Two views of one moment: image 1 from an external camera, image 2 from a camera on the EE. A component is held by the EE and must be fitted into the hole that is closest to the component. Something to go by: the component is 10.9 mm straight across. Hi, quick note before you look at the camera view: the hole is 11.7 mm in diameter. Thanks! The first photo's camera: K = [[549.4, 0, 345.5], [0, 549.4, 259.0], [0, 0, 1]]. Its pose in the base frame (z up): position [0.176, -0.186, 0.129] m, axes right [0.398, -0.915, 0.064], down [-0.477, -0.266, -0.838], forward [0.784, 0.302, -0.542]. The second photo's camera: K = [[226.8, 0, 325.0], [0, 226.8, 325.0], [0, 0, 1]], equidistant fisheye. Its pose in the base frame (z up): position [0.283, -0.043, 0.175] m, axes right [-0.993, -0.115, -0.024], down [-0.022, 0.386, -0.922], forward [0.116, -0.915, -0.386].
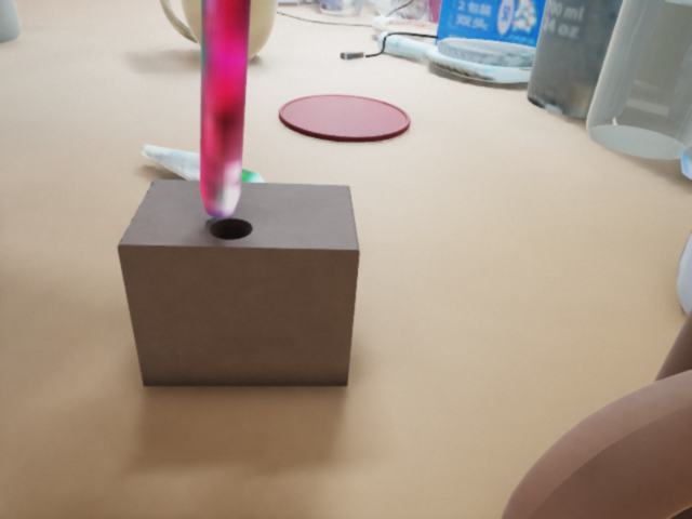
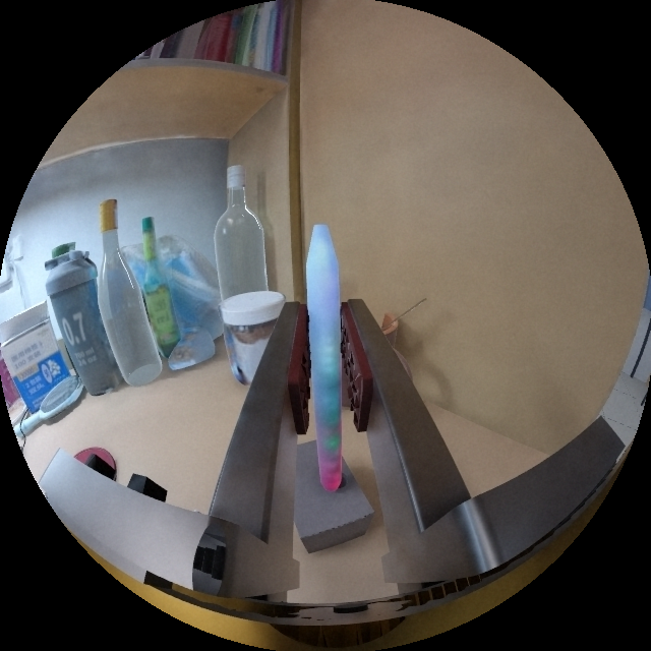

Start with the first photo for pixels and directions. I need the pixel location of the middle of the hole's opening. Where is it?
[231, 228]

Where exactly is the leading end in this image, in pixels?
[219, 210]

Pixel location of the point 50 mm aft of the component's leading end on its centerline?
[225, 23]

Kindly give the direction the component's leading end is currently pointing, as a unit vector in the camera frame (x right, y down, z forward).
[-0.15, 0.82, 0.55]

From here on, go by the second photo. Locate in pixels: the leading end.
[331, 485]

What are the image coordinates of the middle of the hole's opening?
[337, 480]

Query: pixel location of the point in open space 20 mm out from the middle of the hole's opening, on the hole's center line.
[338, 462]

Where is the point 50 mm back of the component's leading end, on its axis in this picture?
[328, 423]

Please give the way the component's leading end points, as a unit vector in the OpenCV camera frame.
[0.04, 0.95, 0.30]

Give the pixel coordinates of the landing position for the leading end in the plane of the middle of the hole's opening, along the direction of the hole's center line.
[331, 487]

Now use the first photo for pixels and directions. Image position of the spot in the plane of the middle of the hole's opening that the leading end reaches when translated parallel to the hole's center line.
[220, 218]

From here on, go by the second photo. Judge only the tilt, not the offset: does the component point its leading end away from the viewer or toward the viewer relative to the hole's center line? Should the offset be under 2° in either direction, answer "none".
toward

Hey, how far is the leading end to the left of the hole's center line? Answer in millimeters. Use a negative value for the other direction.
4

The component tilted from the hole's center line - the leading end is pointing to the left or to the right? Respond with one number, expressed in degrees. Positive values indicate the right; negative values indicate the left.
1

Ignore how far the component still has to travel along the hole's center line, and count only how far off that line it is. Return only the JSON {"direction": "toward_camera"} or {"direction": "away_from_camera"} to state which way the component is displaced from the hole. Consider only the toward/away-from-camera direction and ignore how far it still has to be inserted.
{"direction": "toward_camera"}

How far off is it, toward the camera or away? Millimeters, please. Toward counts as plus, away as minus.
+5 mm

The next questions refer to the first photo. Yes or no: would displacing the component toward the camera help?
Yes
